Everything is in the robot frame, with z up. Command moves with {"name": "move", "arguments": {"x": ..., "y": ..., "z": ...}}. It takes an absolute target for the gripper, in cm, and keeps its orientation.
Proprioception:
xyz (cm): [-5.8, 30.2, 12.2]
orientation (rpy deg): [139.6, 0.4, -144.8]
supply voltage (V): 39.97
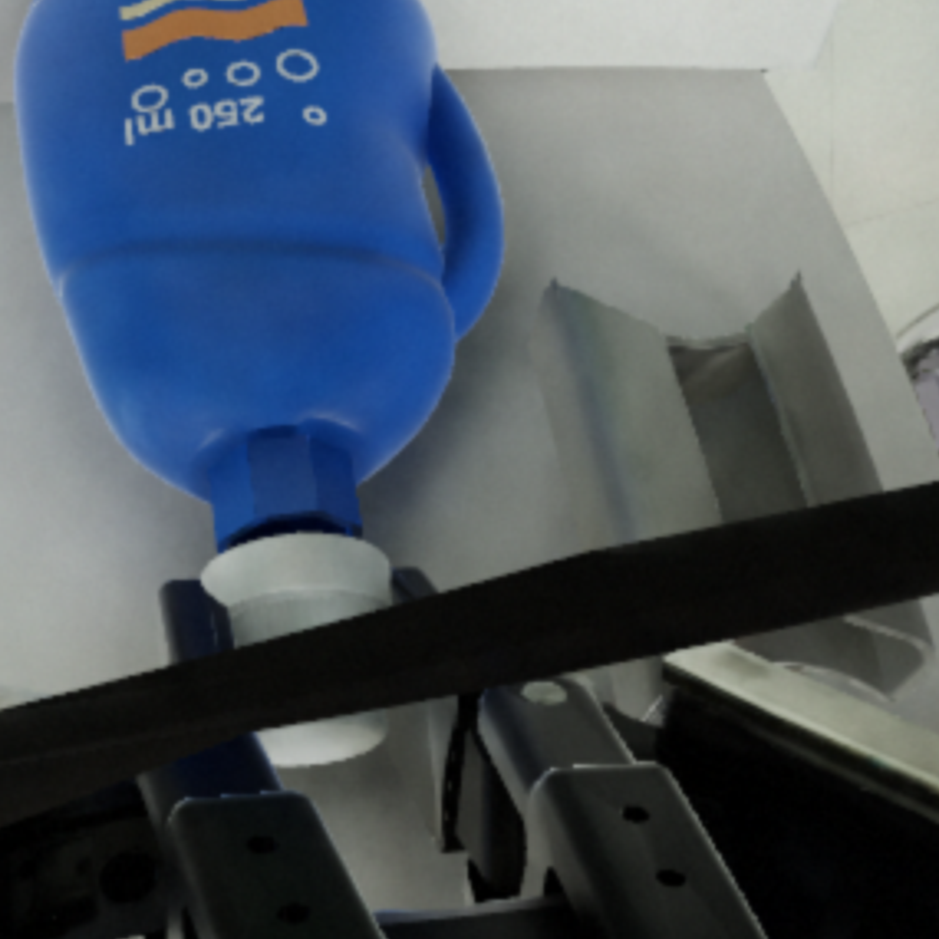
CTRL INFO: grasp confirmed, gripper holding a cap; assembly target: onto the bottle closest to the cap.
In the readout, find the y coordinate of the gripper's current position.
30.2 cm
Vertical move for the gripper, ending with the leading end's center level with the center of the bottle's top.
{"name": "move", "arguments": {"x": -5.8, "y": 30.2, "z": 12.1}}
